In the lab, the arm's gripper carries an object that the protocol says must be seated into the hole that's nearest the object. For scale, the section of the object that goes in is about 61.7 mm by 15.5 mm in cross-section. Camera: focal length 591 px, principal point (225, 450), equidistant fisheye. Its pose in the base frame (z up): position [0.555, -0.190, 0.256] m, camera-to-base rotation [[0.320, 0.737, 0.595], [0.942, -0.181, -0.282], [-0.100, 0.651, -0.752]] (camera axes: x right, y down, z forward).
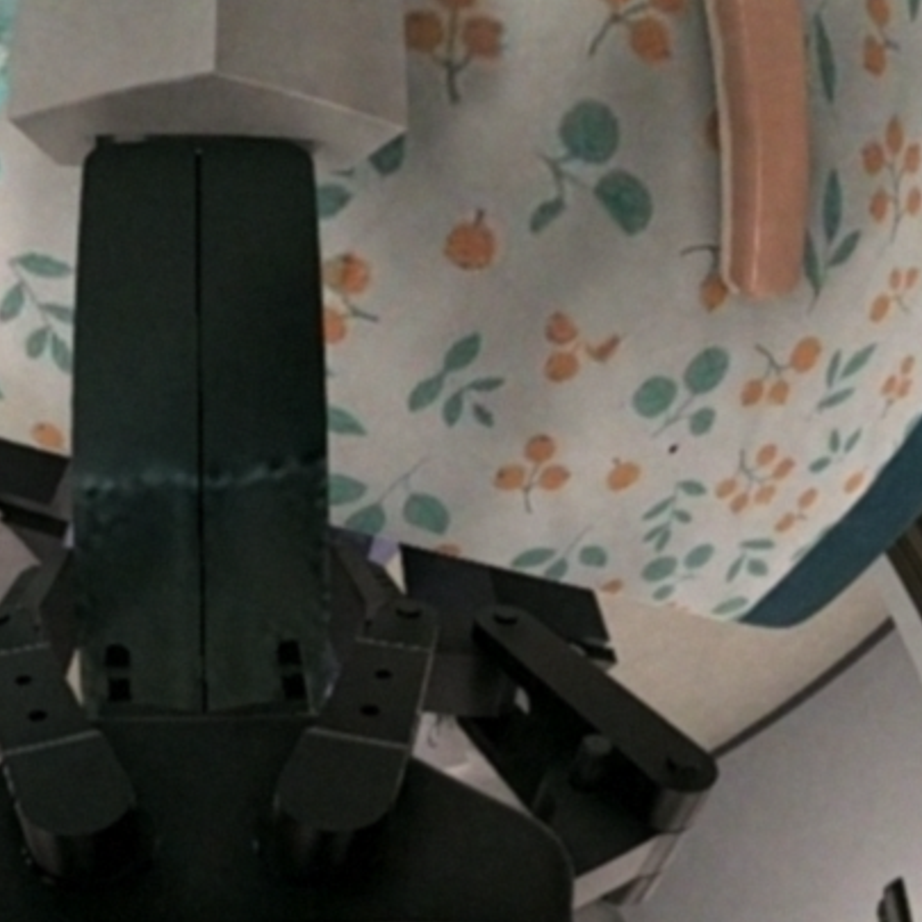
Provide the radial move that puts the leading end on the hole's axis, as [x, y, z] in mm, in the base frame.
[0.7, 1.7, -0.4]
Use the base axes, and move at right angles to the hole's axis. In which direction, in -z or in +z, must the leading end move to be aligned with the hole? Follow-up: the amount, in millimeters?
Can't tell exactly from this view: somewhere between 4.0 mm -z and 7.0 mm +z. A closer look or another angle would help.
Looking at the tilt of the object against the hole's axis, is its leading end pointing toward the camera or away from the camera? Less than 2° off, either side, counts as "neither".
Away
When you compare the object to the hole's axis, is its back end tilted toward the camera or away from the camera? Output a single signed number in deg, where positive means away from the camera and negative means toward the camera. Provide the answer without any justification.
-18
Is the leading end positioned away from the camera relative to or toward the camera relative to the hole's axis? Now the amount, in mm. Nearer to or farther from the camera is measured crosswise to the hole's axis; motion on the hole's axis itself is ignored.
Can't tell exactly from this view: probably between 7.0 mm toward and 5.0 mm away. A closer look or another angle would help.
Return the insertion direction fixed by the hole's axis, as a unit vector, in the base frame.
[-0.86, 0.27, -0.43]
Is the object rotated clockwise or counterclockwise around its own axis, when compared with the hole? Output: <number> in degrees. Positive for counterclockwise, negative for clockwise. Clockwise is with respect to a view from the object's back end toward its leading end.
+1
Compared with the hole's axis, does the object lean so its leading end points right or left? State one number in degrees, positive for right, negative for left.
-1
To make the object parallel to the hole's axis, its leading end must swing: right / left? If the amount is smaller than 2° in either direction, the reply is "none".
none
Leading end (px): (198, 154)
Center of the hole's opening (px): (205, 142)
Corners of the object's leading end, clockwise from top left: (94, 143), (302, 143), (293, 170), (102, 170)
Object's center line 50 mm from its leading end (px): (198, 323)
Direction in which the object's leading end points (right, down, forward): [-0.01, -1.00, 0.04]
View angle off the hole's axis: 76°
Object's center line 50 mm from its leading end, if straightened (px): (195, 328)
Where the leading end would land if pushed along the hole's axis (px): (198, 142)
